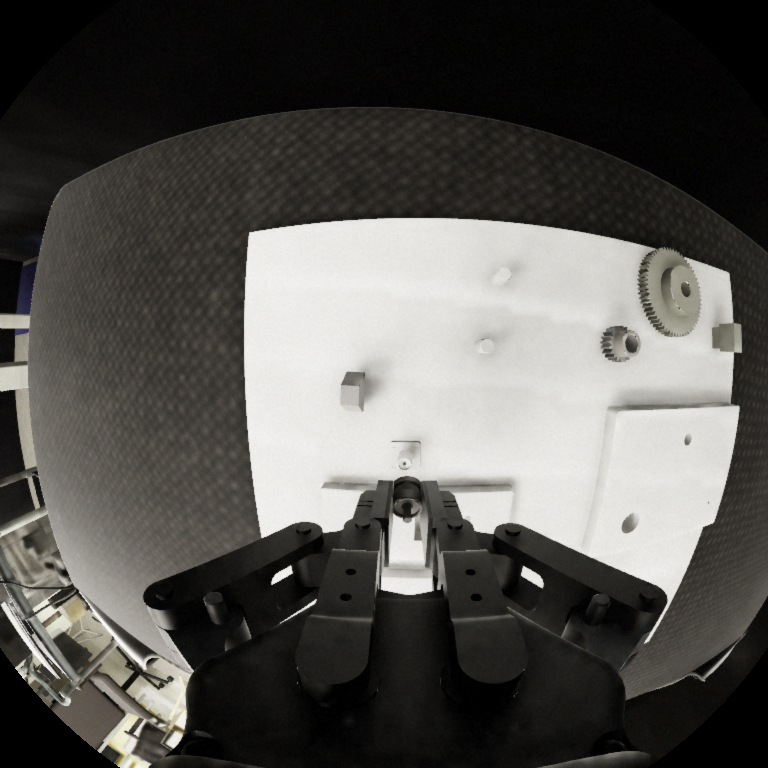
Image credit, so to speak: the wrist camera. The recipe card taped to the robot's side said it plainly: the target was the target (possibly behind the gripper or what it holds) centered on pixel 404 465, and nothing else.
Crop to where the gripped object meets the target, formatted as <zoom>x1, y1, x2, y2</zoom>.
<zoom>350, 430, 450, 530</zoom>
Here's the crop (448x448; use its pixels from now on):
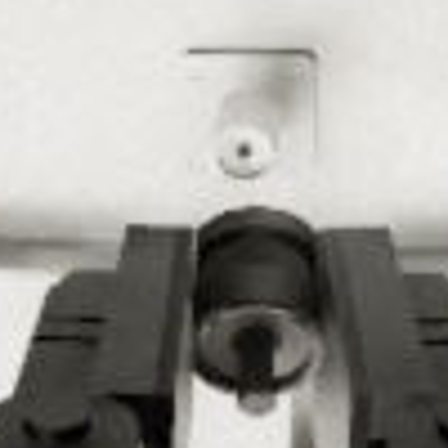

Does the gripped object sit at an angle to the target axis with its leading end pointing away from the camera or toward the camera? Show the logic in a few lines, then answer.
If it were straight, the gripped object would be seen about 24° from end-on
It's seen about 40° from end-on
Its tail end leans 40 - 24 = 16° away from the camera, so its leading end points toward the camera
Final answer: Toward

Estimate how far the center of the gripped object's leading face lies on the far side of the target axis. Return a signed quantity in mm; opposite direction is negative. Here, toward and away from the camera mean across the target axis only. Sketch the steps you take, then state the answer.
Leading end at (255, 257), target at (243, 157)
Gap along the axis ≈ 23.7 mm
Pushed straight on, it lands at (259, 177)
Its miss has a component of 19.7 px away from the camera
Scale that way ≈ 7.72 px/mm
Offset = 19.7 / 7.72 = 2.6 mm
Final answer: 2.6

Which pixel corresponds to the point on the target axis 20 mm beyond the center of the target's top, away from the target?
(238, 220)

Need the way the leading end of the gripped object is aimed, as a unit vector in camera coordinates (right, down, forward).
[0.05, -0.36, 0.93]

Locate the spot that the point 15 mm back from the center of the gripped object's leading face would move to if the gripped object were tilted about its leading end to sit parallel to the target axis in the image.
(251, 320)

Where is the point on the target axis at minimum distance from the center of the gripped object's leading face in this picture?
(237, 234)
